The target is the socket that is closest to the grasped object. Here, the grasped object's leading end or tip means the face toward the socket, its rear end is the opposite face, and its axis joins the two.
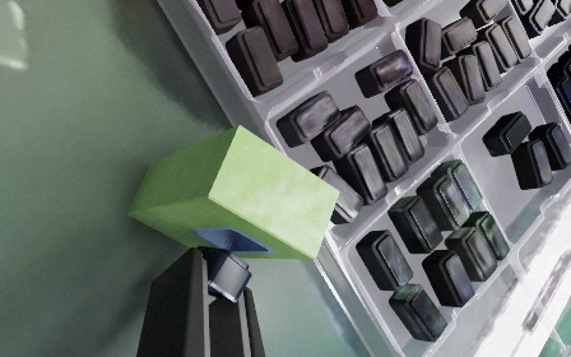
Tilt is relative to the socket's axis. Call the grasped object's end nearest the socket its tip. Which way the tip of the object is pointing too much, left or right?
It points too much to the right.
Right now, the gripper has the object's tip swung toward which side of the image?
Right
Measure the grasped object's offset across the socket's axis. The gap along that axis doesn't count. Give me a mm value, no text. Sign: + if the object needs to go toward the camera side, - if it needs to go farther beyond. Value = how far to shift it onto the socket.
6.2
